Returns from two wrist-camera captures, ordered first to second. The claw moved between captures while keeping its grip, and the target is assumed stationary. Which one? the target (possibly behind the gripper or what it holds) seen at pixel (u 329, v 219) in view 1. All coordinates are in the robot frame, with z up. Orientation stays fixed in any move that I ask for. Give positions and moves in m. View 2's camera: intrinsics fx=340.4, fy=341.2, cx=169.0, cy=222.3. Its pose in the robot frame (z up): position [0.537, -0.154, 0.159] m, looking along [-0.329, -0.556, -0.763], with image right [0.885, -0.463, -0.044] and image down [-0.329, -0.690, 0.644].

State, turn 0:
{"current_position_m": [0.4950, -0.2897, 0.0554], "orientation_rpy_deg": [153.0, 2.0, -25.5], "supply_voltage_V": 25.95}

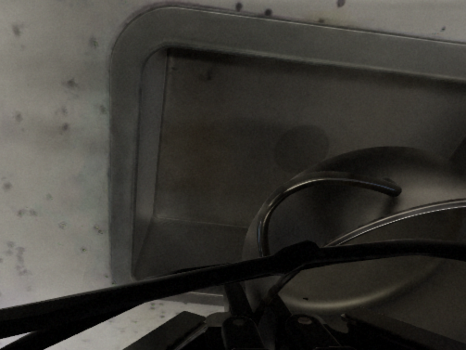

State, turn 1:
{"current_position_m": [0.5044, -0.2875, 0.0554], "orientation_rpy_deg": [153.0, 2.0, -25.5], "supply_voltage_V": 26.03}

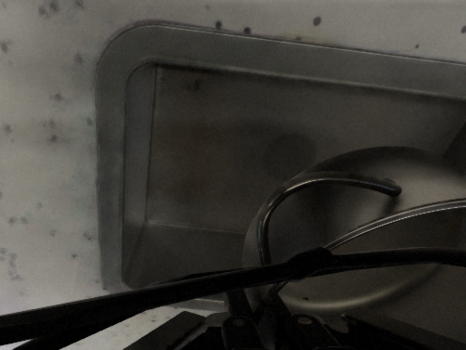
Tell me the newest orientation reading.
[153.0, 2.0, -25.5]
